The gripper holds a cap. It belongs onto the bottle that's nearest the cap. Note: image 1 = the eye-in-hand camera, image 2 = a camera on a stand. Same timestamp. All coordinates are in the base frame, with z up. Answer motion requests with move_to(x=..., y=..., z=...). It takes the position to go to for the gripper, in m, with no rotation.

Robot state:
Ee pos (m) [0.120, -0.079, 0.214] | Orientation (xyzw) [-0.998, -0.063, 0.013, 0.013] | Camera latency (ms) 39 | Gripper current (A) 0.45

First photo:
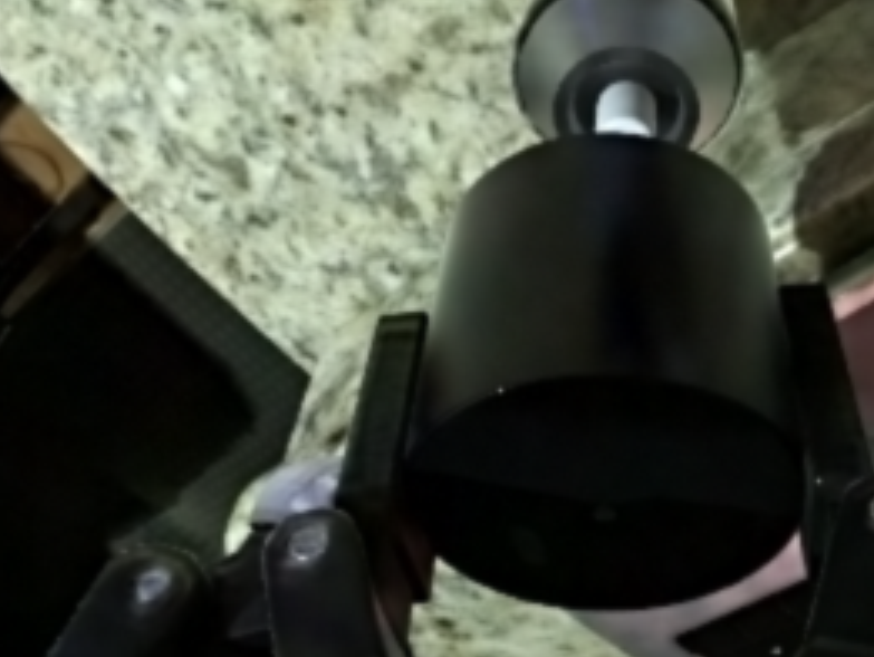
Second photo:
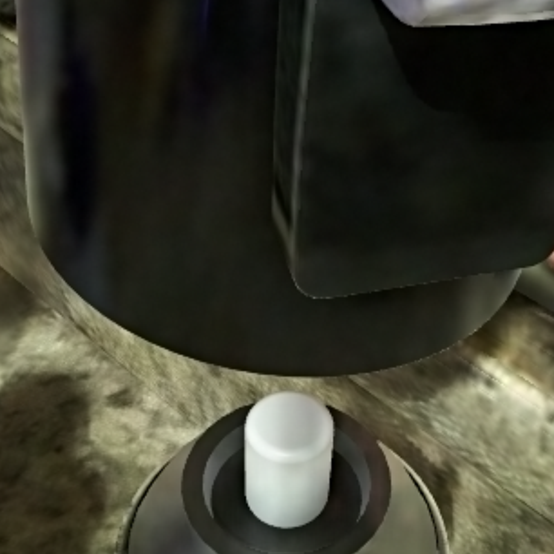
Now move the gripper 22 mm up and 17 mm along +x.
move_to(x=0.137, y=-0.079, z=0.236)
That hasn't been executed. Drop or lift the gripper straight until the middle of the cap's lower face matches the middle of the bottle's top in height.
move_to(x=0.120, y=-0.079, z=0.172)
